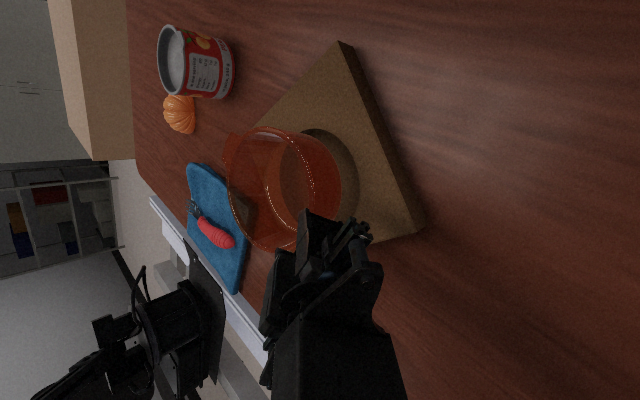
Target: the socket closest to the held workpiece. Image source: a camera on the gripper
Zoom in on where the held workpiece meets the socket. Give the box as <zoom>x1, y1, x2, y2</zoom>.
<zoom>200, 90, 430, 320</zoom>
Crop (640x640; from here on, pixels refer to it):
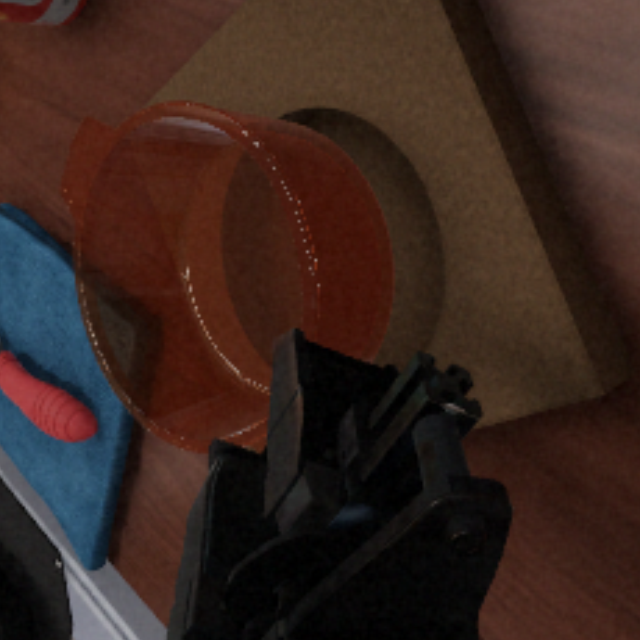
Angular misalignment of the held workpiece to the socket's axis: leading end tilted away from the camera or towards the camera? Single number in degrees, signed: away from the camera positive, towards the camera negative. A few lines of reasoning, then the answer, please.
Leading end at [278, 267]
30 mm back along its center line: [200, 279]
If it were straight, that would be at [195, 284]
The difference has a component of 5.7 px towards the camera
At about 2.4 px/mm, that's 5.7 / 2.4 = 2.4 mm
Its back end leans asin(2.4 / 30) = 5° that way, so its leading end points away from the camera
So: 5
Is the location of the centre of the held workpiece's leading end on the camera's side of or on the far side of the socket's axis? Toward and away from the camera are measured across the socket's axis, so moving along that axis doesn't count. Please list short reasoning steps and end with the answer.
Leading end at [278, 267], socket at [318, 260]
Gap along the axis ≈ 11.5 mm
Pushed straight in, it lands at [305, 261]
Its miss has a component of 12.7 px away from the camera
Scale that way ≈ 2.44 px/mm
Offset = 12.7 / 2.44 = 5.2 mm
So: far side
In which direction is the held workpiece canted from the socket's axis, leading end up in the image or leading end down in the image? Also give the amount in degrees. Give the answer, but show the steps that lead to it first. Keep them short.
Leading end at [278, 267]
30 mm back along its center line: [200, 279]
If it were straight, that would be at [195, 284]
The difference has a component of 3.7 px up in the image
At about 3.91 px/mm, that's 3.7 / 3.91 = 0.9 mm
Its back end leans asin(0.9 / 30) = 2° that way, so its leading end points down in the image
So: down, 2°
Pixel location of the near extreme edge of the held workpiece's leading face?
[394, 243]
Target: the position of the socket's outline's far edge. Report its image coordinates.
[225, 280]
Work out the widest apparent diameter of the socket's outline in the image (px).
300 px
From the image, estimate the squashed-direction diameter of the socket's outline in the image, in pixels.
219 px
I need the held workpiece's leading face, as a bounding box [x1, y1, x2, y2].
[184, 123, 397, 403]
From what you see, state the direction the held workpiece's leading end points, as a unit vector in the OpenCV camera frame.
[0.60, -0.14, 0.78]
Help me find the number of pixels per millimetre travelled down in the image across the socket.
3.4
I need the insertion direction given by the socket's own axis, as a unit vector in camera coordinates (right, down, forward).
[0.66, -0.18, 0.73]
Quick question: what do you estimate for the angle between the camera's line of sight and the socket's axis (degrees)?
43°
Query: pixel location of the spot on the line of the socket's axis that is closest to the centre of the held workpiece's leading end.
[291, 266]
